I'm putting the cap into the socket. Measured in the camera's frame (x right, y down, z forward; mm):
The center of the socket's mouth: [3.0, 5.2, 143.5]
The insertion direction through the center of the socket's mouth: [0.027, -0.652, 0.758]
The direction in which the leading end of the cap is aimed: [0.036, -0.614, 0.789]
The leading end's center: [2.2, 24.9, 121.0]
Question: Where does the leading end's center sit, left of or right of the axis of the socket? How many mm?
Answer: 0.0 mm
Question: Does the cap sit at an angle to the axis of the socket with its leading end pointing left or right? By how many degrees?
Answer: Right, 1°
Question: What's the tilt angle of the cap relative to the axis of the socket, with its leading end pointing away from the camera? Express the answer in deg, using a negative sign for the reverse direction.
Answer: 3
